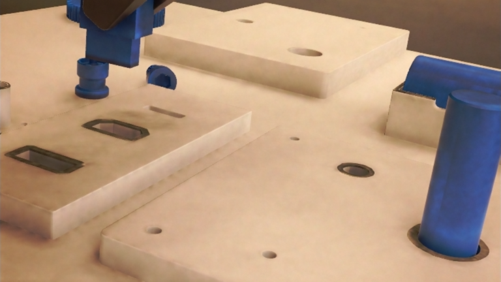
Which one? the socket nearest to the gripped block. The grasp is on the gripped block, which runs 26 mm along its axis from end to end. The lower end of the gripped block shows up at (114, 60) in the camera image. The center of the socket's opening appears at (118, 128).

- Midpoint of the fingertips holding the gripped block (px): (111, 21)
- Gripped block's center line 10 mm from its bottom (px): (116, 31)
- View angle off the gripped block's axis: 75 deg
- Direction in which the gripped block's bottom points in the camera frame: [-0.12, 0.93, 0.34]
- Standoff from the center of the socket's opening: 24 mm
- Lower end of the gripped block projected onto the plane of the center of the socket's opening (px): (111, 126)

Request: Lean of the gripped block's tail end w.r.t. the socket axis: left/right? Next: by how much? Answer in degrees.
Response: Right, 1 deg

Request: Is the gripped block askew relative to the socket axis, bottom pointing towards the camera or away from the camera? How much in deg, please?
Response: 0 deg

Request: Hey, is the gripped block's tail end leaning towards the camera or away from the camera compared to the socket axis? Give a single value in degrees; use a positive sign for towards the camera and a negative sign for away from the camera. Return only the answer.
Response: 0

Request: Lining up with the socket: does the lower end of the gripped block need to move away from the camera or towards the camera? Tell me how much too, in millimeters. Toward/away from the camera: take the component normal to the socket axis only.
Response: Towards, 2 mm
